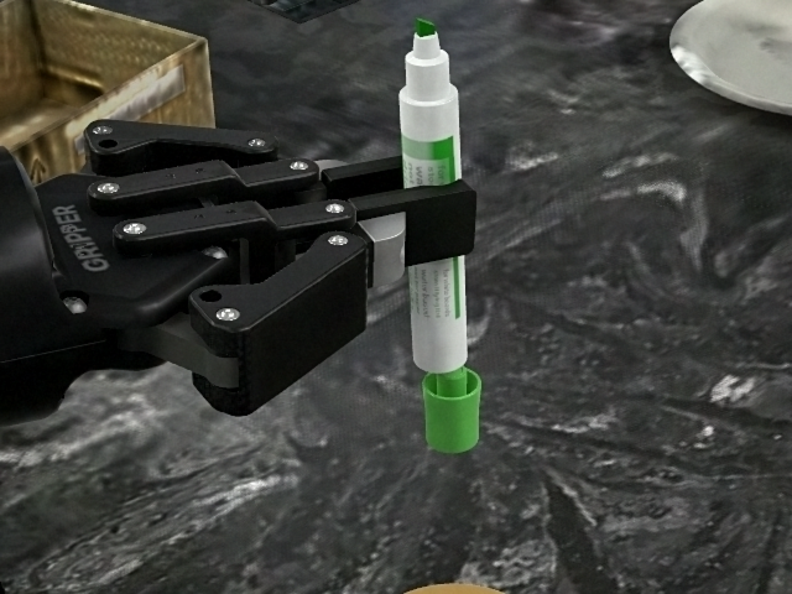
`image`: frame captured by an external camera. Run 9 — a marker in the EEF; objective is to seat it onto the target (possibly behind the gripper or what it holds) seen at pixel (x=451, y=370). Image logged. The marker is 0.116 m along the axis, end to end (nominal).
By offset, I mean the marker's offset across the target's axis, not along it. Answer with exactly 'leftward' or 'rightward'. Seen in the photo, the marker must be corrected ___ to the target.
rightward

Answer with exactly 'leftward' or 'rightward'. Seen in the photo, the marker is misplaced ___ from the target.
leftward

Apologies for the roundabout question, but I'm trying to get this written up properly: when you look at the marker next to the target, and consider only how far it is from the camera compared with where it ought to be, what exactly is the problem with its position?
It's too close to the camera

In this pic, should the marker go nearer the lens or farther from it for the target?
Farther
